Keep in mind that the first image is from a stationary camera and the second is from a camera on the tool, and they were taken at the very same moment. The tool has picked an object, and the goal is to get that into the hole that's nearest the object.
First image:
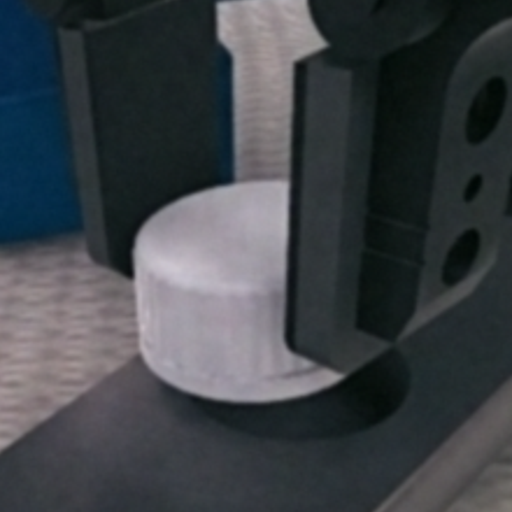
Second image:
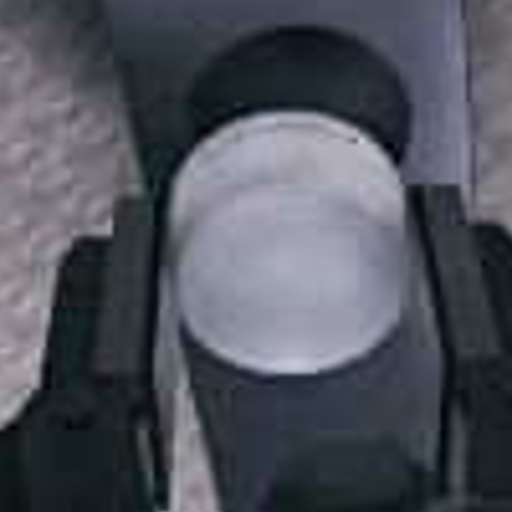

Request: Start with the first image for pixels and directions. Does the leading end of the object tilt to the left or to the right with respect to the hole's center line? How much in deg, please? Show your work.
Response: Leading end at [250, 337]
10 mm back along its center line: [249, 278]
If it were straight, that would be at [250, 278]
The difference has a component of 0.7 px to the left
At about 7.47 px/mm, that's 0.7 / 7.47 = 0.1 mm
Its rear end leans asin(0.1 / 10) = 1° that way, so its leading end points to the right
So: Right, 1 degree
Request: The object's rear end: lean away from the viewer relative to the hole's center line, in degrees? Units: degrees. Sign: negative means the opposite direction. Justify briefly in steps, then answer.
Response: Leading end at [250, 337]
10 mm back along its center line: [249, 278]
If it were straight, that would be at [250, 278]
The difference has a component of 0.2 px away from the viewer
At about 3.63 px/mm, that's 0.2 / 3.63 = 0.1 mm
Its rear end leans asin(0.1 / 10) = 1° that way, so its leading end points toward the viewer
So: 1
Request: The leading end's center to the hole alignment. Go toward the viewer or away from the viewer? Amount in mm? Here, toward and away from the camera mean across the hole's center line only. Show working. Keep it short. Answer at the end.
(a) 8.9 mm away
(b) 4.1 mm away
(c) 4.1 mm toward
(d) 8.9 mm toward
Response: The first image: leading end at [250, 337], hole at [292, 372]
The second image: leading end at [287, 208], hole at [297, 128]
Let g be the gap along the axis, d the offset away from the first image's camera, and s the offset to the right in the first image
s ≈ -6.1 mm
In the first image it looks 5.1 mm out along the axis: 0.8 g + 0.59 d + 0.02 s = 5.1
In the second image it looks 11.0 mm out along the axis: 0.53 g - 0.68 d - 0.51 s = 11.0
Solving: g = 9.6 mm, d = -4.1 mm
So: b
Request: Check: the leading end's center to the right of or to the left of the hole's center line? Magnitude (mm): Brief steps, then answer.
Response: Leading end at [250, 337], hole at [292, 372]
Gap along the axis ≈ 9.5 mm
Pushed straight in, it lands at [250, 388]
Its miss has a component of 41.6 px to the left
Scale that way ≈ 6.86 px/mm
Offset = 41.6 / 6.86 = 6.1 mm
So: Left, 6.1 mm
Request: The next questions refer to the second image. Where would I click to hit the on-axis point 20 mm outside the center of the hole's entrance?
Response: [303, 209]
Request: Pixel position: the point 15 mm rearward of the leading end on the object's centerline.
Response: [290, 274]
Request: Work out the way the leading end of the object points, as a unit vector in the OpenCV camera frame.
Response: [-0.07, -0.63, 0.77]
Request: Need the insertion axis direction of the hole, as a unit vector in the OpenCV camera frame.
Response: [-0.08, -0.63, 0.77]
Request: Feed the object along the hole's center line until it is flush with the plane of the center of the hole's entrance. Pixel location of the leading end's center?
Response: [284, 170]
